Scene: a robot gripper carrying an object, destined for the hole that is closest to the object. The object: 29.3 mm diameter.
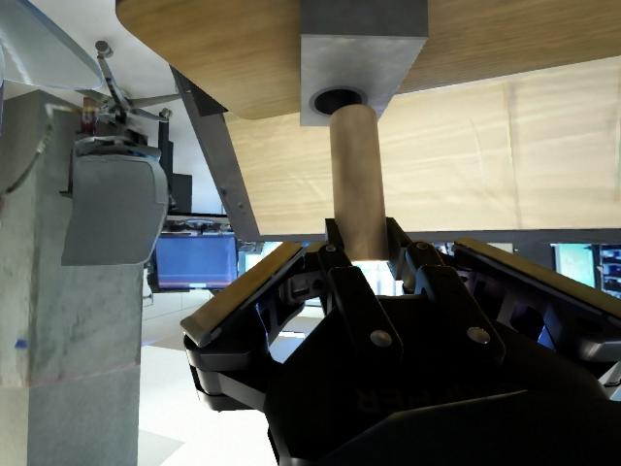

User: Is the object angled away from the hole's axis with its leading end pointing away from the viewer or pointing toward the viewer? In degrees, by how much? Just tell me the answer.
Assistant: away, 6°

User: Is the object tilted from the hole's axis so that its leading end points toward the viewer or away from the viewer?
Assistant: away

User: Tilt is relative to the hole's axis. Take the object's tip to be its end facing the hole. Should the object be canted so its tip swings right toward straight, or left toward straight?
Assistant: Right

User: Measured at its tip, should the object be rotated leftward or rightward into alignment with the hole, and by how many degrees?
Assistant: Rightward, 3°

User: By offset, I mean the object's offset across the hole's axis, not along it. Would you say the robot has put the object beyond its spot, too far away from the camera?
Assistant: No

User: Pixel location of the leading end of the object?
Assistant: [352, 118]

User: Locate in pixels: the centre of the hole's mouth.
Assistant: [338, 103]

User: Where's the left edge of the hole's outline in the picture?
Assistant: [314, 105]

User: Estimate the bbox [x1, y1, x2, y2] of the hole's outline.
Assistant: [314, 89, 362, 115]

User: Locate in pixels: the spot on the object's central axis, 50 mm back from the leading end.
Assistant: [358, 195]

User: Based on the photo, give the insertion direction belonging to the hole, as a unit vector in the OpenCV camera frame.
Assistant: [-0.01, -1.00, 0.07]

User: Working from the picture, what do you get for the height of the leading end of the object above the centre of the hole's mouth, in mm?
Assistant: 12.8 mm

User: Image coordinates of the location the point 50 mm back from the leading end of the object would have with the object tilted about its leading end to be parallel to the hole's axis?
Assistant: [353, 198]

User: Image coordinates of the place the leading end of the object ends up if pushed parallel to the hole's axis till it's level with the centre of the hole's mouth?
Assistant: [352, 98]
